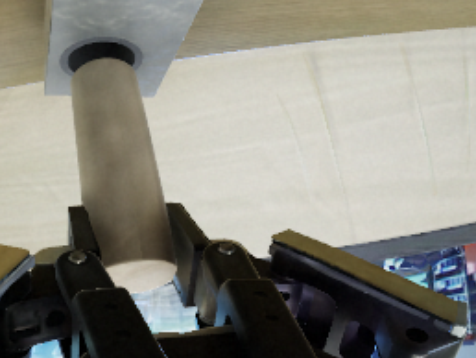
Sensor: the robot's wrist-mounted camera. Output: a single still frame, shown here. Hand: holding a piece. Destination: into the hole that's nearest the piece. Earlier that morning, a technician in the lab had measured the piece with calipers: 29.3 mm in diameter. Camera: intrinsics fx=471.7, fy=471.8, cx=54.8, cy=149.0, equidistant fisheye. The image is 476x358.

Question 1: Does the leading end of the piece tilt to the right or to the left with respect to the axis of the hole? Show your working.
Leading end at x=103, y=82
50 mm back along its center line: x=119, y=178
If it were straight, that would be at x=111, y=193
The difference has a component of 8.5 px to the right
At about 2.63 px/mm, that's 8.5 / 2.63 = 3.2 mm
Its rear end leans asin(3.2 / 50) = 4° that way, so its leading end points to the left
Final answer: Left
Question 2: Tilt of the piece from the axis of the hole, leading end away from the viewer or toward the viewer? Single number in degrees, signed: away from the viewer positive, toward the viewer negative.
+16
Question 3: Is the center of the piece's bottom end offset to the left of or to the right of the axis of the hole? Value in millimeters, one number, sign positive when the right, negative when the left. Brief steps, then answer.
Leading end at x=103, y=82, hole at x=101, y=61
Gap along the axis ≈ 12.7 mm
Pushed straight in, it lands at x=101, y=57
Its miss has a component of 0.6 px to the right
Scale that way ≈ 2.23 px/mm
Offset = 0.6 / 2.23 = 0.3 mm
Final answer: +0.3
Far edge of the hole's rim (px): x=102, y=78
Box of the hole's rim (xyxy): [67, 41, 135, 78]
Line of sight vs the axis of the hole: 58 degrees
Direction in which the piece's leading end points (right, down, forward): [-0.05, -0.79, 0.61]
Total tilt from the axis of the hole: 16 degrees
